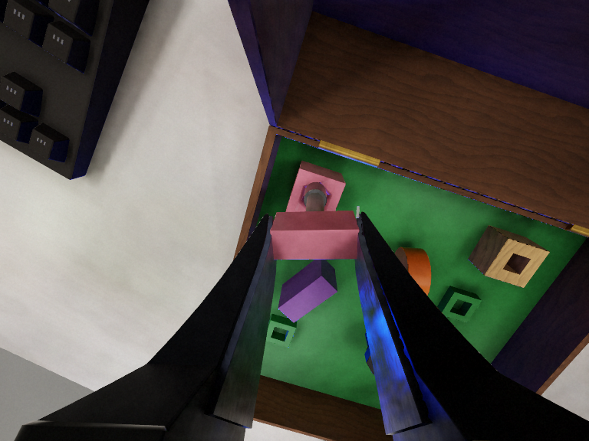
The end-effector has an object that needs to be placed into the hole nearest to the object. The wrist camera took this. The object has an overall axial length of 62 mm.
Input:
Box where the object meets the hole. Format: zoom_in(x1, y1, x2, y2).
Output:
zoom_in(260, 140, 360, 240)
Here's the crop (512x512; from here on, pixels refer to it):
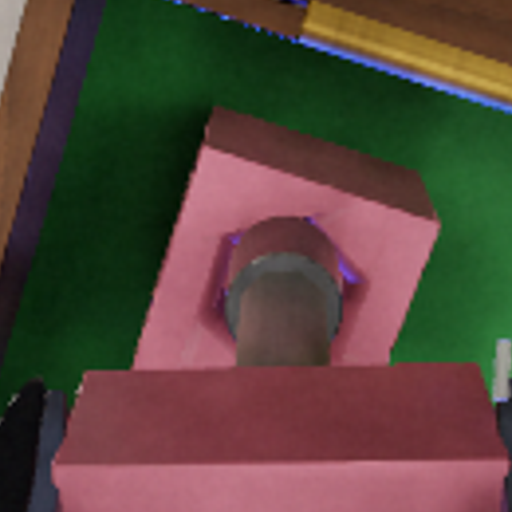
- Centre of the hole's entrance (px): (282, 299)
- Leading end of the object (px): (284, 267)
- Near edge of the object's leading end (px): (284, 214)
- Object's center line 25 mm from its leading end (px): (282, 349)
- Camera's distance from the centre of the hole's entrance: 16.0 cm
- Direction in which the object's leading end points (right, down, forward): [0.07, -0.38, 0.92]
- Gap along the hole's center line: 1.0 mm
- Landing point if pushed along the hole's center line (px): (284, 265)
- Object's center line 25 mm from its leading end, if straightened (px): (284, 342)
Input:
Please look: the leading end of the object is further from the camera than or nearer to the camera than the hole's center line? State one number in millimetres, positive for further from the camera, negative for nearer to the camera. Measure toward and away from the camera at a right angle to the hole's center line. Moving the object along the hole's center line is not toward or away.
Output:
-3.8
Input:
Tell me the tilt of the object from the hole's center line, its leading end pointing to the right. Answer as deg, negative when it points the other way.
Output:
0
